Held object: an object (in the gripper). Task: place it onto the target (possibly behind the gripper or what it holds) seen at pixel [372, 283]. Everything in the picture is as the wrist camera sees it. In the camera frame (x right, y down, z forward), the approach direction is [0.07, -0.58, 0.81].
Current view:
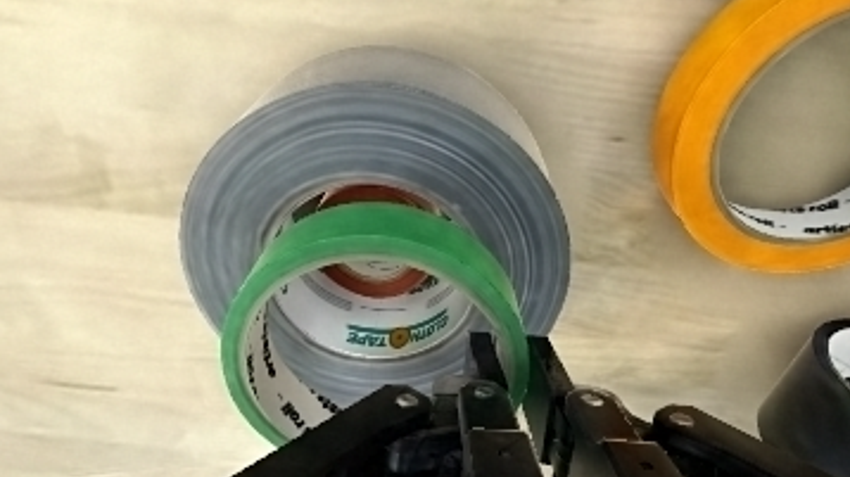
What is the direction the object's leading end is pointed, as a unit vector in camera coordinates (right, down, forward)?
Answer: [0.04, -0.50, 0.87]
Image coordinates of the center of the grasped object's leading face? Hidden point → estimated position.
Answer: [380, 327]
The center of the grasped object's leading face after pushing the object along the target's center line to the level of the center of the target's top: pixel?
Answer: [386, 293]
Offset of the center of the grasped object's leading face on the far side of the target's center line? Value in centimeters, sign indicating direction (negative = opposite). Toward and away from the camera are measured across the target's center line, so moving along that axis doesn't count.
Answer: +0.3
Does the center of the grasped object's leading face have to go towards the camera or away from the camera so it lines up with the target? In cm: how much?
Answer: 0.3 cm towards
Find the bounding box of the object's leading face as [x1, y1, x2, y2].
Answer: [245, 200, 517, 427]
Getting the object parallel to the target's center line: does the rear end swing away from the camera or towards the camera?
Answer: Away
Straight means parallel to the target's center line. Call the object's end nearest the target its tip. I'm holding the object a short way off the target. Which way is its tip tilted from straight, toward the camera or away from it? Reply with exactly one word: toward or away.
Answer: away
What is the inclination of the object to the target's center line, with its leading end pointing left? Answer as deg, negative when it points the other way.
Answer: +1
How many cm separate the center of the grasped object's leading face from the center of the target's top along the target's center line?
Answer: 1.9 cm
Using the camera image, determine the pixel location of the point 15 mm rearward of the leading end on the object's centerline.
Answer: [376, 355]
